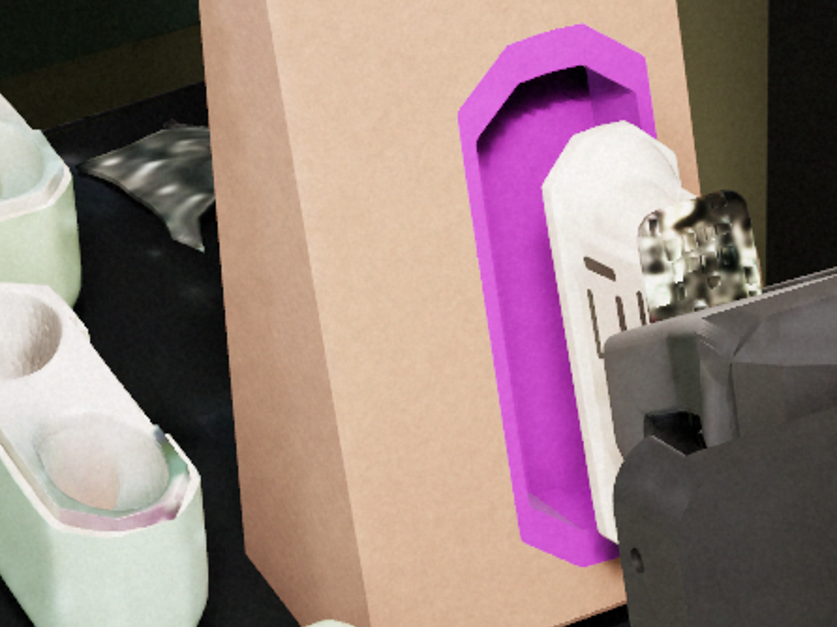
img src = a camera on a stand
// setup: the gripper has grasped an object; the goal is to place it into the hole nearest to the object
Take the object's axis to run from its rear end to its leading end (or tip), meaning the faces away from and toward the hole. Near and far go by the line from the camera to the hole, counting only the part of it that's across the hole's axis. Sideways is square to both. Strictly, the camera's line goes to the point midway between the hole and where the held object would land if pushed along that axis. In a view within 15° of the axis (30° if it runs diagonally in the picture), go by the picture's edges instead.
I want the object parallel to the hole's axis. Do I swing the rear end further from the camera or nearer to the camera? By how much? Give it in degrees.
Further, 3 degrees
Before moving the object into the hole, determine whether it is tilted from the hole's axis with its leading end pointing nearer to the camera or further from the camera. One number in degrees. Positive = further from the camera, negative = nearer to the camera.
3
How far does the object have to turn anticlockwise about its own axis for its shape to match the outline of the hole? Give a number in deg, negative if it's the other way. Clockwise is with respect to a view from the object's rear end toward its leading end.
1
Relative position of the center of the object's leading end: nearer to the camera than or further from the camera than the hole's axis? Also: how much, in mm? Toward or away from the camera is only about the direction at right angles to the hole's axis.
Further, 3.6 mm
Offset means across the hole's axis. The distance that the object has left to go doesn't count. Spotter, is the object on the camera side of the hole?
No
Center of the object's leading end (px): (631, 341)
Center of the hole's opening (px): (582, 301)
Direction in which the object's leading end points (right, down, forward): [-0.43, -0.19, 0.88]
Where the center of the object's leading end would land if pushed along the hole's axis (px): (598, 321)
